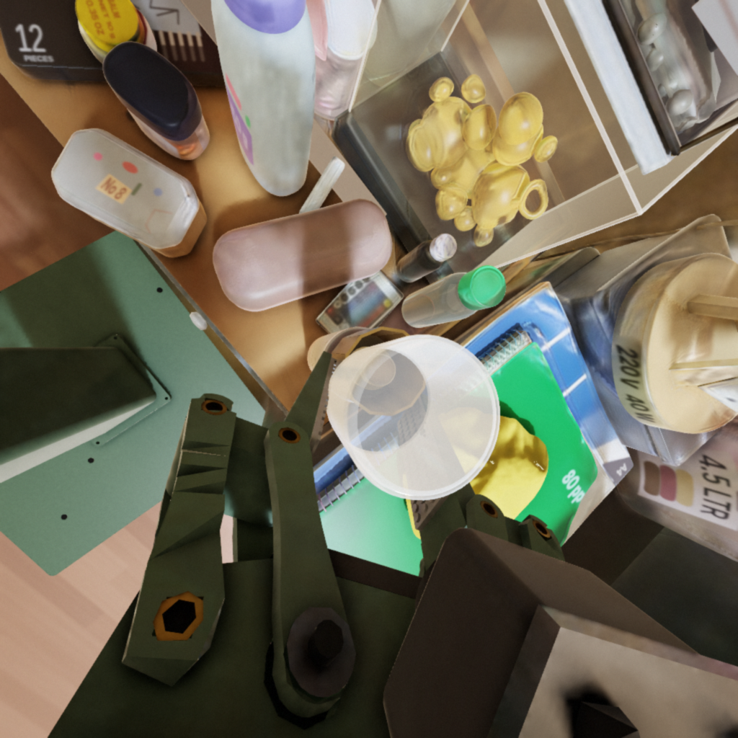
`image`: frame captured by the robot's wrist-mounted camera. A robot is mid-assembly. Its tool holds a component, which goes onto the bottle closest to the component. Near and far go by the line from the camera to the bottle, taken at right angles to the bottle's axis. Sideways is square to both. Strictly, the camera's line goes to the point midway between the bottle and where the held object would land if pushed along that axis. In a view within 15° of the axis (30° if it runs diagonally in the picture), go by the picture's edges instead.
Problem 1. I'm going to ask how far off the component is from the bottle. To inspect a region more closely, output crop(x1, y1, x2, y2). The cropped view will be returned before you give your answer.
crop(270, 260, 490, 480)
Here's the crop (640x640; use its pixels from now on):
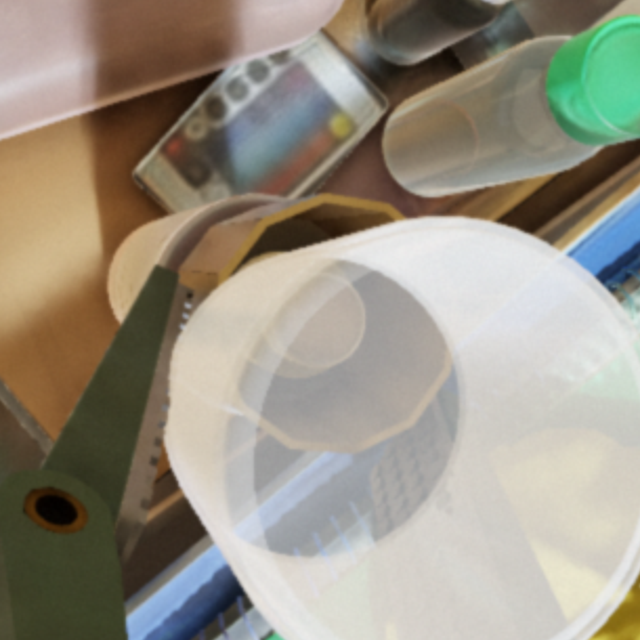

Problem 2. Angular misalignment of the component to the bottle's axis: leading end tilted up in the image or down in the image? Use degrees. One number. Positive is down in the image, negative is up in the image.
3

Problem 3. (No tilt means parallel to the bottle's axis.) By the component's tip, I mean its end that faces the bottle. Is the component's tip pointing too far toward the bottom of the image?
Yes

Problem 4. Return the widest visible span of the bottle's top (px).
259

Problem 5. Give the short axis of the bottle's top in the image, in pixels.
243

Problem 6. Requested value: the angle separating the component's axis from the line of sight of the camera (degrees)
15

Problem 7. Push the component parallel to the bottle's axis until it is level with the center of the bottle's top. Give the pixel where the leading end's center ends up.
x=310, y=402

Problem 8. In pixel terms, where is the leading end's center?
x=318, y=407

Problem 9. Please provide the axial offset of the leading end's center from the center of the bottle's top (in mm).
5

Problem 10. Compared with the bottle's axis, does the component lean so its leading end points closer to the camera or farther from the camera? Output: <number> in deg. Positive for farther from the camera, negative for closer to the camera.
4

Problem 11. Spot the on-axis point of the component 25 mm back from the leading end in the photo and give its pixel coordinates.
x=368, y=425

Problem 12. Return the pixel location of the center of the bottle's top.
x=339, y=325

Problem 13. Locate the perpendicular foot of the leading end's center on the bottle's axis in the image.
x=349, y=328

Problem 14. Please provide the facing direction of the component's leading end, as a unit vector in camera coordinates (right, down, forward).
[-0.21, 0.00, 0.98]

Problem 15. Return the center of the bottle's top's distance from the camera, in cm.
14.1 cm

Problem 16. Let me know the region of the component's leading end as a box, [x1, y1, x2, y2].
[161, 250, 465, 564]
